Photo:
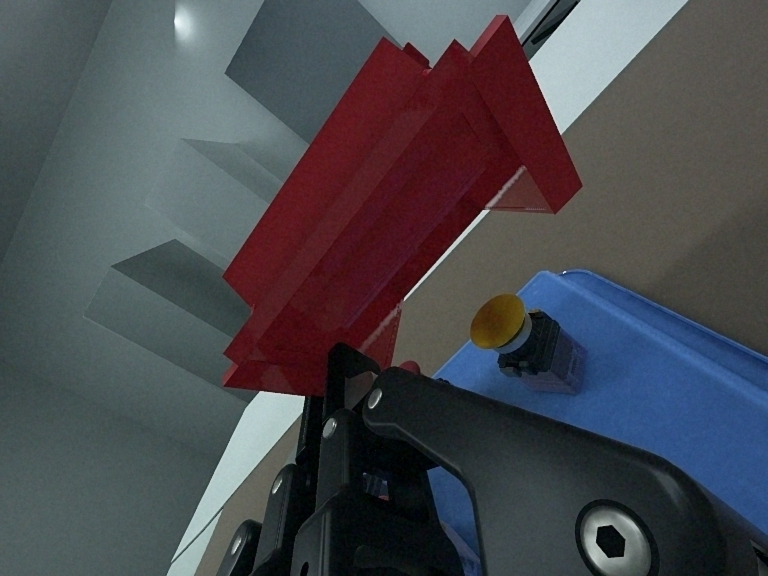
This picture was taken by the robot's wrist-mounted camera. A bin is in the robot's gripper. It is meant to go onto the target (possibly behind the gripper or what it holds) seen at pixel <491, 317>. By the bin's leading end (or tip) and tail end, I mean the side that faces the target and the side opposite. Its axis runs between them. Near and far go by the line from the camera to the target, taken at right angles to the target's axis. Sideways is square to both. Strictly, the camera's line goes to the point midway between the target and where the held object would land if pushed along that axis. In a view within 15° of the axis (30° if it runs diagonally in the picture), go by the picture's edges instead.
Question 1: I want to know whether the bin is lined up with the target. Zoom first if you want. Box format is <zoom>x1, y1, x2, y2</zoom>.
<zoom>220, 116, 680, 576</zoom>
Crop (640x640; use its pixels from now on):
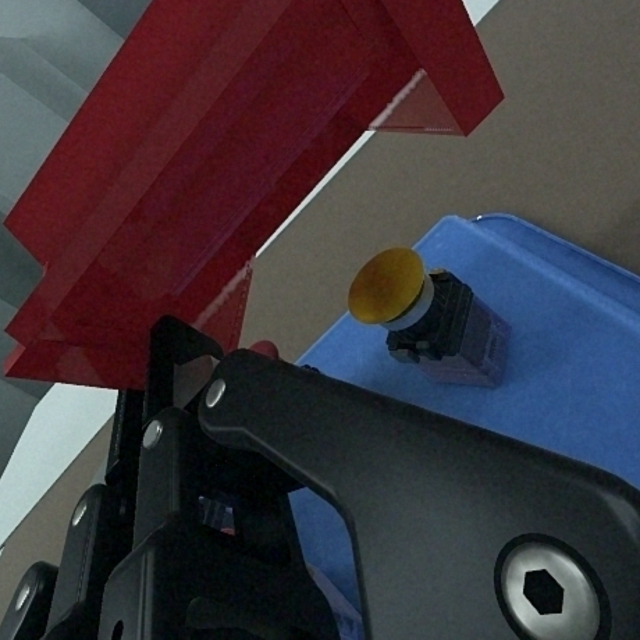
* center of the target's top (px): (377, 280)
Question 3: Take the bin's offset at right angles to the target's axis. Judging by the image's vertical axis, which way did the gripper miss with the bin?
Up
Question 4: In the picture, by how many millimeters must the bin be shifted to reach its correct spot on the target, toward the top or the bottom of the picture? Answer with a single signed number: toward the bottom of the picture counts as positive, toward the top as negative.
+4.9 mm
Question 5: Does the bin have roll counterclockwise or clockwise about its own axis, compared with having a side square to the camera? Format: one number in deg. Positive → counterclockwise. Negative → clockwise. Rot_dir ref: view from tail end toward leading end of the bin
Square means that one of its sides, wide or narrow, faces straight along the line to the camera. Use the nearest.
-6
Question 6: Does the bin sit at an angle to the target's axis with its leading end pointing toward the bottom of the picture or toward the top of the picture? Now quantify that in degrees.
down, 1°
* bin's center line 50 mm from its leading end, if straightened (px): (224, 140)
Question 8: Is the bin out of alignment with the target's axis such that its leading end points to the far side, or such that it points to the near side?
near side
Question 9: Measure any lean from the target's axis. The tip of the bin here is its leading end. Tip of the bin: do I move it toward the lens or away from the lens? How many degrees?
Away from the lens, 12°
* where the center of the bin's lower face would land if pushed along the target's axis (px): (385, 272)
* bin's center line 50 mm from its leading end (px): (225, 137)
